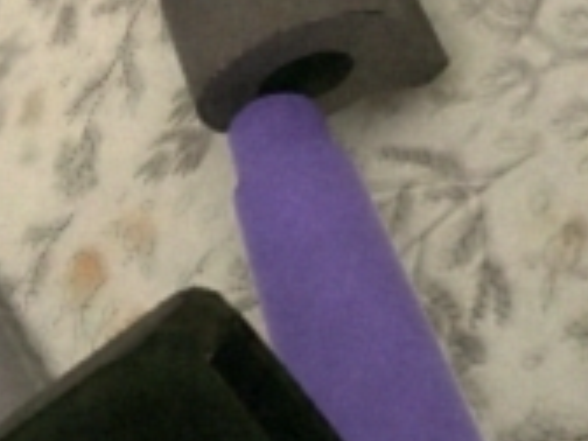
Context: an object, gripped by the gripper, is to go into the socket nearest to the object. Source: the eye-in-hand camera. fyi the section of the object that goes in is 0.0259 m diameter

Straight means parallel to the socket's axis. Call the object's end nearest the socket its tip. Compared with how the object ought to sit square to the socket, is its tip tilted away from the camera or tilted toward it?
Away from the camera
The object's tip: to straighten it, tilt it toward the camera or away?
Toward, by 20°.
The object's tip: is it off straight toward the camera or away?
Away, by 20°.
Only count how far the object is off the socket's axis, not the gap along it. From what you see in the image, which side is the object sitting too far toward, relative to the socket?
The left
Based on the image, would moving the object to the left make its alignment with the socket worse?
Yes
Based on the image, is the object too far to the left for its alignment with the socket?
Yes
